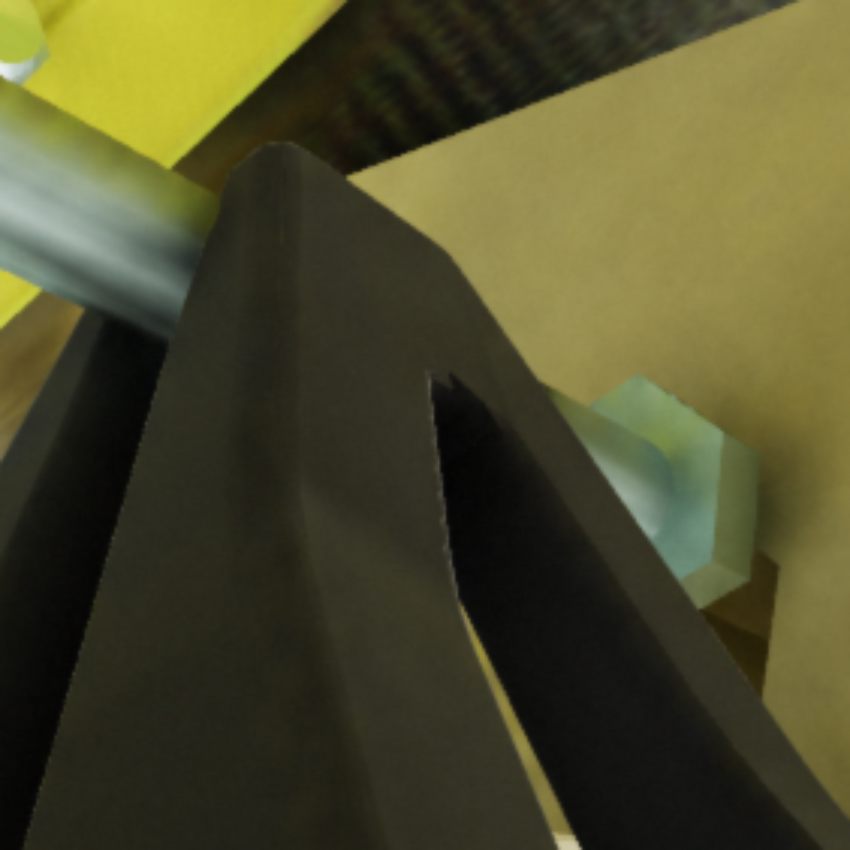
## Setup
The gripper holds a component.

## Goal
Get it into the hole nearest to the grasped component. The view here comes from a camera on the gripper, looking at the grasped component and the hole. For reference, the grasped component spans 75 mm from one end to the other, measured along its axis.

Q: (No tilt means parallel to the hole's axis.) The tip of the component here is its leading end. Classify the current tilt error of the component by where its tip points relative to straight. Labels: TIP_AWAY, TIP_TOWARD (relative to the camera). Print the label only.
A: TIP_AWAY
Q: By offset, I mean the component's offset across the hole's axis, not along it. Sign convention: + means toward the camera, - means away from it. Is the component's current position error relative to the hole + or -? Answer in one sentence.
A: The error is -.
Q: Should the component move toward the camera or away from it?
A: toward
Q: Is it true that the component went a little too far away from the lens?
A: Yes
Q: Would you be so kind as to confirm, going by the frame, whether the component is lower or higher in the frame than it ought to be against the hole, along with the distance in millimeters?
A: Higher, 6 mm
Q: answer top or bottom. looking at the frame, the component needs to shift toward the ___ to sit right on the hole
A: bottom
